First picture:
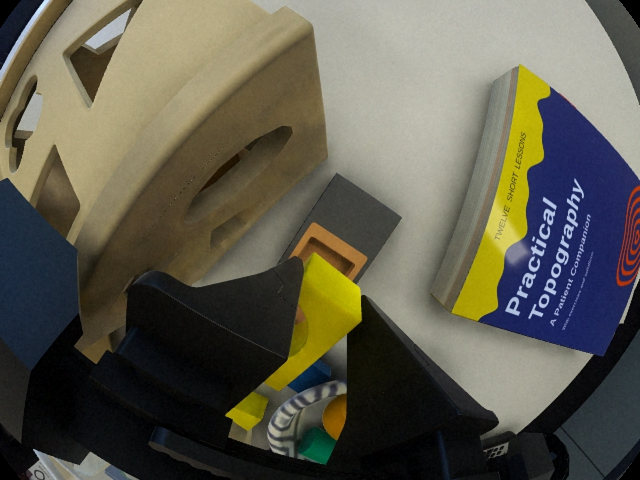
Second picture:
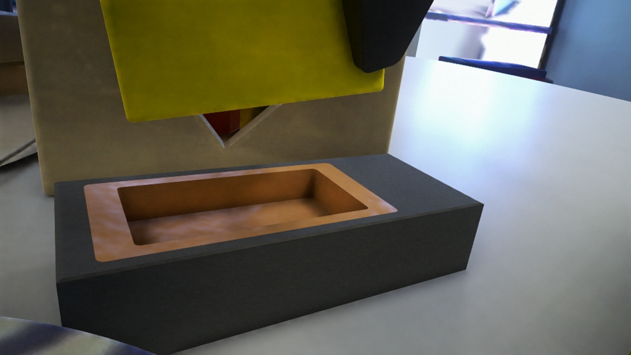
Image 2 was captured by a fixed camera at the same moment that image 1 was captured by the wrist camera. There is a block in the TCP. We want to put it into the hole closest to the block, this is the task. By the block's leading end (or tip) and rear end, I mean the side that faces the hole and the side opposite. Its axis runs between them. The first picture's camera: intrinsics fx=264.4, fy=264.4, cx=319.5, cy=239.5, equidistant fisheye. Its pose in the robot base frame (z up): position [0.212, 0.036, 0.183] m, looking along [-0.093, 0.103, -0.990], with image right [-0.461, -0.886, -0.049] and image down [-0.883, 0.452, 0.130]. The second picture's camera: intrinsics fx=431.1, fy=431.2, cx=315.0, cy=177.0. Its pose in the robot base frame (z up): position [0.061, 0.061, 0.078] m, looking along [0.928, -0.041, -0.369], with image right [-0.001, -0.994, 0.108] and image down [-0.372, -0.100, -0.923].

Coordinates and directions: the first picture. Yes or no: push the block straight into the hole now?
No. Tilt the block's rear end 9° closer to the camera, pivoting on its leading end. Turn it 6° counterclockwise, as seen from its rear end. Then guide it straight in.
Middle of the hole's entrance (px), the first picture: [305, 291]
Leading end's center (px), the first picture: [300, 310]
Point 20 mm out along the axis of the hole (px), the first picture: [302, 302]
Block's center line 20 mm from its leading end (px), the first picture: [293, 332]
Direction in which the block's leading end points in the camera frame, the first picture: [0.09, -0.28, 0.96]
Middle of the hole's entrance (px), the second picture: [245, 198]
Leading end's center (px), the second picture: [252, 88]
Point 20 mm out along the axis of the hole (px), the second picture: [249, 129]
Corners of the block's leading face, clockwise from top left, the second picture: [123, 85], [334, 64], [385, 91], [127, 125]
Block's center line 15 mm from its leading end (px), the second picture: [248, 27]
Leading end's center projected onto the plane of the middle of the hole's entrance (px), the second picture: [246, 198]
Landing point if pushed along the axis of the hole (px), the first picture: [306, 291]
